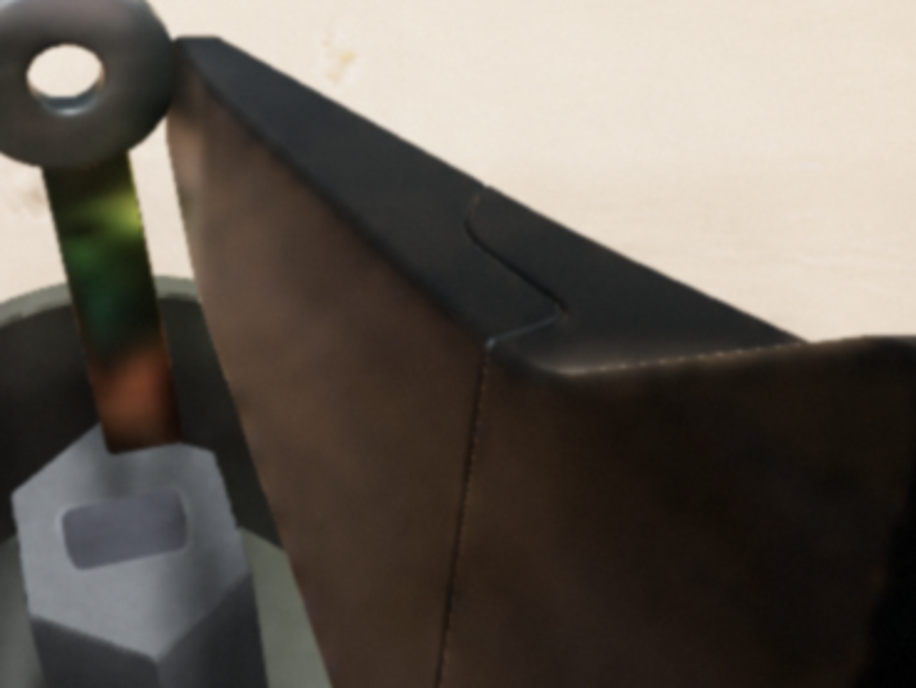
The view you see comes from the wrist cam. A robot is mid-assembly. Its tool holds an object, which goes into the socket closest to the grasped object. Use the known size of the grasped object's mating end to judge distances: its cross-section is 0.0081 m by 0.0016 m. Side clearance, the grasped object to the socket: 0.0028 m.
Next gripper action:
Tilt the object's back end 2° towards the camera, pivoting on its leading end. Turn it 3° counterclockwise, as seen from its back end. Move the object 3.9 mm left and 4.6 mm away from the camera. Then guide it straight in.
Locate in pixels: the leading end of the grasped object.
(146, 446)
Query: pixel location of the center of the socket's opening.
(124, 528)
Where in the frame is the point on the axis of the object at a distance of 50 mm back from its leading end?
(55, 34)
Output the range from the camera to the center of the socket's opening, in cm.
15.9 cm
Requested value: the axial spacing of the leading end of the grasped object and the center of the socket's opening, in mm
18.5 mm
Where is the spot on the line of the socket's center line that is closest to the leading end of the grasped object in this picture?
(101, 413)
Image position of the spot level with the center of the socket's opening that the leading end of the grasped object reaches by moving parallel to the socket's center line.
(167, 563)
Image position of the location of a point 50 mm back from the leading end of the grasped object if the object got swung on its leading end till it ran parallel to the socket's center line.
(72, 45)
